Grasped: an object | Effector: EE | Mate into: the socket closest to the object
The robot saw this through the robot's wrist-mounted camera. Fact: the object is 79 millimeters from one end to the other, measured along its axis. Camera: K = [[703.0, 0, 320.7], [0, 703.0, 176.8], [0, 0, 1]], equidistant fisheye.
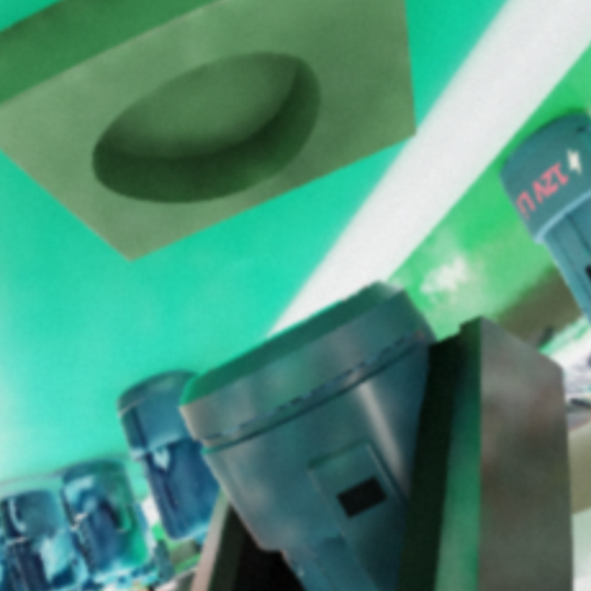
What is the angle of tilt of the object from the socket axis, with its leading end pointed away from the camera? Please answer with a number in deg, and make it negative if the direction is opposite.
-18
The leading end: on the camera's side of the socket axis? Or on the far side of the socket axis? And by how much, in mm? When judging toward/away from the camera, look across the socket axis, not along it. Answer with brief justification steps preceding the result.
Leading end at (285, 329), socket at (214, 138)
Gap along the axis ≈ 40.6 mm
Pushed straight in, it lands at (214, 147)
Its miss has a component of 7.6 px away from the camera
Scale that way ≈ 2.75 px/mm
Offset = 7.6 / 2.75 = 2.8 mm
So: far side, 2.8 mm
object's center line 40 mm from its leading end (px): (393, 520)
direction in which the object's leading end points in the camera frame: [-0.48, -0.87, 0.15]
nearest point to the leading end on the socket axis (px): (287, 324)
